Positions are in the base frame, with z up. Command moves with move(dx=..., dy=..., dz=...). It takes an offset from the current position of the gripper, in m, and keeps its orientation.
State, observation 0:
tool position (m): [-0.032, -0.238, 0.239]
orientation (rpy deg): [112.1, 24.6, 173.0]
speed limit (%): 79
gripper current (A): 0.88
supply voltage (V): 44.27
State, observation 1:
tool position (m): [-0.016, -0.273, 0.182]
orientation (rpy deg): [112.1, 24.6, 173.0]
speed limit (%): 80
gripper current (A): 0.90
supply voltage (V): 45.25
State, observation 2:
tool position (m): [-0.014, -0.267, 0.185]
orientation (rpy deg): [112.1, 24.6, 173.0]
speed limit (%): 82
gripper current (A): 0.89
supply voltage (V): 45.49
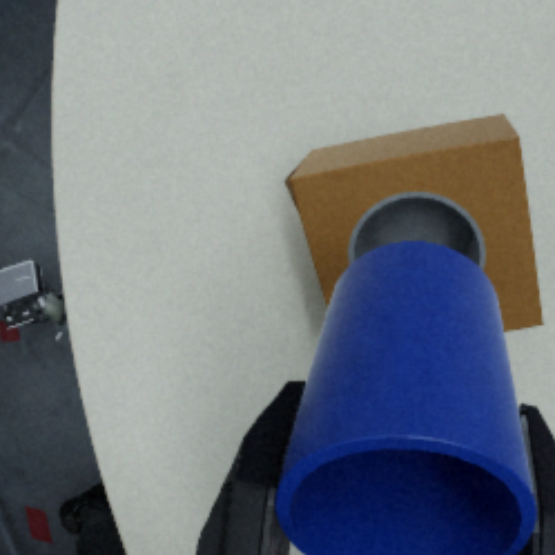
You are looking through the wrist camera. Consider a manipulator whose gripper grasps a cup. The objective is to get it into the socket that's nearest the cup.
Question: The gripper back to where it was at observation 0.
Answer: move(dx=-0.018, dy=0.029, dz=0.054)
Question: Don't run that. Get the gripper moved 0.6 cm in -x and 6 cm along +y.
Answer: move(dx=-0.006, dy=0.060, dz=0.000)
